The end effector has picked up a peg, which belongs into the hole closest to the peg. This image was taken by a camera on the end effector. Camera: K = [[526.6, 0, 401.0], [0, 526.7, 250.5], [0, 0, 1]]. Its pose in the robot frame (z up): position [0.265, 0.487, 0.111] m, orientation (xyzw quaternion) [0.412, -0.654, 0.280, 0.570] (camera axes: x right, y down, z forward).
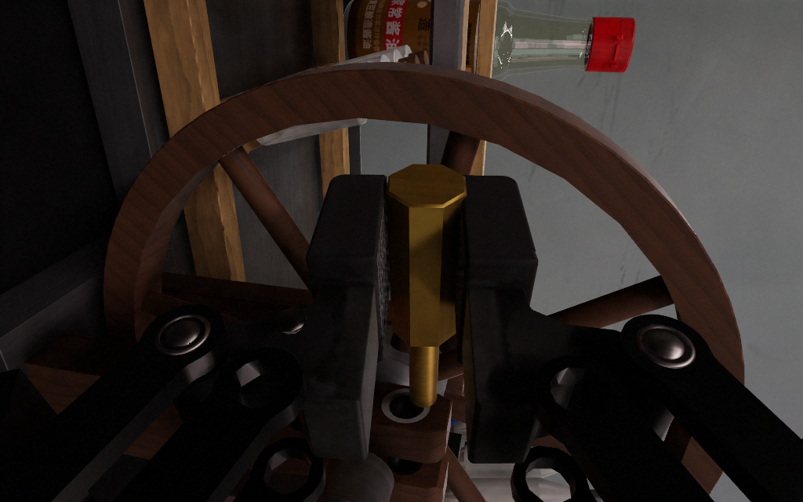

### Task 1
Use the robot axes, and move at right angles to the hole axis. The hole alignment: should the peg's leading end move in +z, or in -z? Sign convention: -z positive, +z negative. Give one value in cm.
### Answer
0.32
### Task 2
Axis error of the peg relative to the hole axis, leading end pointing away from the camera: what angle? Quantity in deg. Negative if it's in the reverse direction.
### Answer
13
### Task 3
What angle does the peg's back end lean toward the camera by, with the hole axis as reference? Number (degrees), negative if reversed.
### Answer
13
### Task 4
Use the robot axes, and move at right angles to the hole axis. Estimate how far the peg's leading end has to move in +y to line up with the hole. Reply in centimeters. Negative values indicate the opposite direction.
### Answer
0.04
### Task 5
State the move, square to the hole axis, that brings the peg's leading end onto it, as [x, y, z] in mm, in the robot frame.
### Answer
[-0.1, 0.4, -3.2]
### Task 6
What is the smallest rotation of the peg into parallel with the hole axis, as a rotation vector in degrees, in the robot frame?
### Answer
[0, 3, -13]
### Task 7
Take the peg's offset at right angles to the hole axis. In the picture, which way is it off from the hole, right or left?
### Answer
right
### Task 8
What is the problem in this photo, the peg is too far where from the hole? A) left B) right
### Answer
B
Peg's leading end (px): [423, 398]
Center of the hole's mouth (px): [405, 405]
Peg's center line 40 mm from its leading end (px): [426, 221]
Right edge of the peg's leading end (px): [436, 398]
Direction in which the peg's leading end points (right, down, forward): [0.02, 0.77, 0.64]
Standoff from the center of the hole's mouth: 0.19 cm
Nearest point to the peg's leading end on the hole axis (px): [405, 397]
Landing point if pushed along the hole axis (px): [423, 406]
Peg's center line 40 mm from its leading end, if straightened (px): [422, 190]
